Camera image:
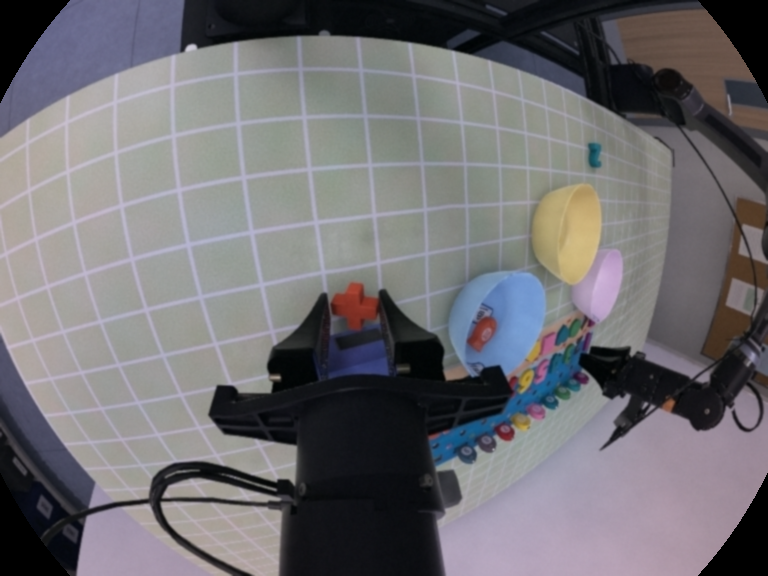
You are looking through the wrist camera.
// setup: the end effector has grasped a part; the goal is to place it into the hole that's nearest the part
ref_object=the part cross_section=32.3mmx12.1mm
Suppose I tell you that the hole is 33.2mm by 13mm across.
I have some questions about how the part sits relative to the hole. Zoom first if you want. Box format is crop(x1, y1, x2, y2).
crop(310, 260, 410, 360)
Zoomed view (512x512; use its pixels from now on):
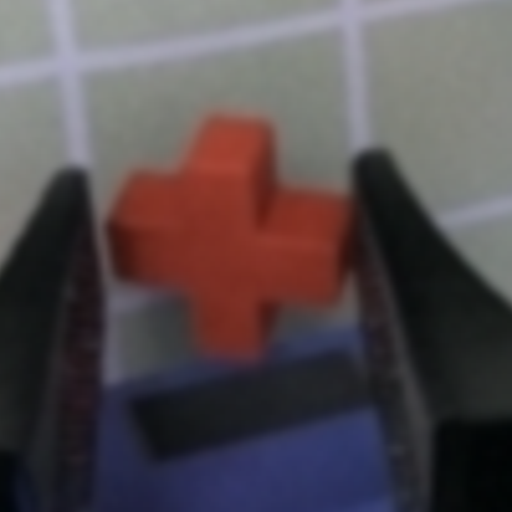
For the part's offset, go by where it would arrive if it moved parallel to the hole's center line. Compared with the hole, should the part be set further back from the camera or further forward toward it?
Further forward
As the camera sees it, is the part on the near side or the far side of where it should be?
the far side
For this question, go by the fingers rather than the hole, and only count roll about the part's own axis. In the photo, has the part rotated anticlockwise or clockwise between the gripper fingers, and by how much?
It has rotated 17° clockwise between the fingers.
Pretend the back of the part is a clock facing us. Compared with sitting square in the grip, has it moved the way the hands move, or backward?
It has moved the way the hands move, 17°.
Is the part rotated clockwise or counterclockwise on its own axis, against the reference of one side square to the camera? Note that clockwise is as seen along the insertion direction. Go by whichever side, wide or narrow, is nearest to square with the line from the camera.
clockwise
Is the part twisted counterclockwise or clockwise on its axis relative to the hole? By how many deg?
clockwise, 35 degrees
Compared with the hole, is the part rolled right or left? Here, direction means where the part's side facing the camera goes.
left
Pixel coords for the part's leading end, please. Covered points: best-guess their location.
(240, 332)
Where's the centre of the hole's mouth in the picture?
(254, 402)
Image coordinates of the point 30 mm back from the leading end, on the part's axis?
(228, 159)
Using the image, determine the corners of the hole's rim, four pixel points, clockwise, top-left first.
(127, 399), (343, 346), (380, 404), (156, 462)
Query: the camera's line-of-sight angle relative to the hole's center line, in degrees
46 degrees
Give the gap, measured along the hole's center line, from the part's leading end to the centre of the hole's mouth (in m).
0.007 m
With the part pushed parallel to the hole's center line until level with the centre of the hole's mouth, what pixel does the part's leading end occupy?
(240, 370)
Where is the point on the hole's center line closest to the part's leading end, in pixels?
(254, 364)
